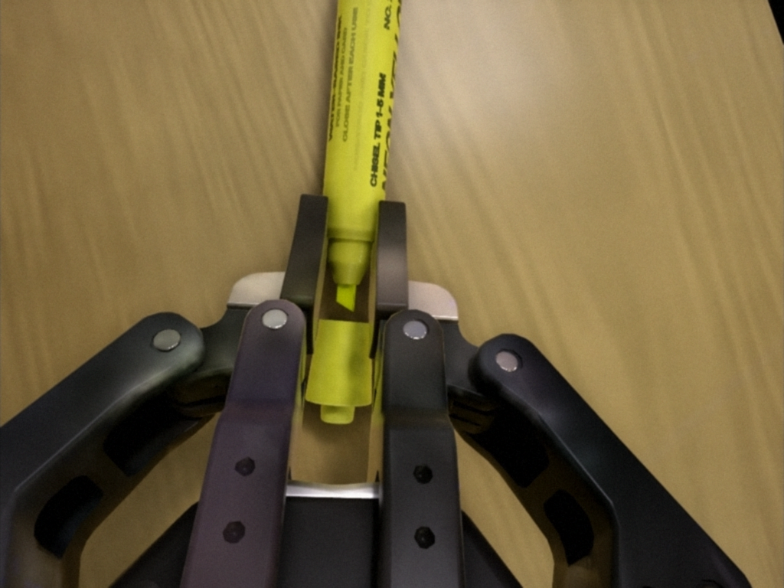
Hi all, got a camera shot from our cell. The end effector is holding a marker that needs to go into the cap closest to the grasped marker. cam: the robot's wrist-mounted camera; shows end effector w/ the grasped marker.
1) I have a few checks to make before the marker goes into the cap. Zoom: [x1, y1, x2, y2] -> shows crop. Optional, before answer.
[280, 200, 430, 350]
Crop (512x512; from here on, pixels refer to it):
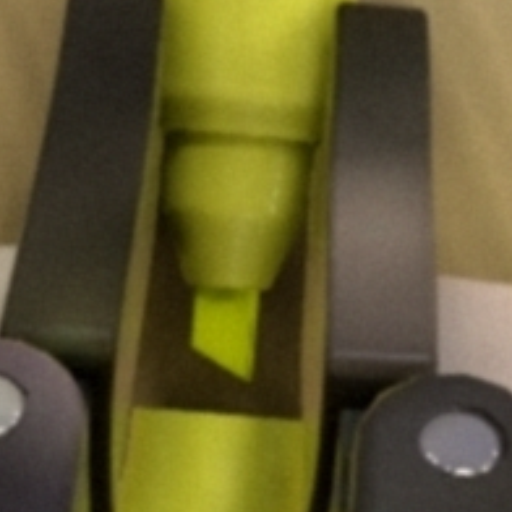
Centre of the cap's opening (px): (222, 415)
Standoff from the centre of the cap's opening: 3 mm
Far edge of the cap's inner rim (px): (222, 415)

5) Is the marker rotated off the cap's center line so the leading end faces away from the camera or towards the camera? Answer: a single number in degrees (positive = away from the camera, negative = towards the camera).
8

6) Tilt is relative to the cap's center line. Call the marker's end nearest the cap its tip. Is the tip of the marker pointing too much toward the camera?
No
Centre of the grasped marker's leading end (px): (231, 378)
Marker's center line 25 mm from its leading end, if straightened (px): (257, 76)
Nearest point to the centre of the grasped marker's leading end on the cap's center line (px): (225, 379)
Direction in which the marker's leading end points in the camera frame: [-0.09, 0.99, 0.06]
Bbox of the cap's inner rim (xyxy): [143, 408, 299, 421]
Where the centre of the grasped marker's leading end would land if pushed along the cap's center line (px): (228, 415)
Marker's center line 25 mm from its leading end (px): (257, 70)
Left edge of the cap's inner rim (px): (143, 408)
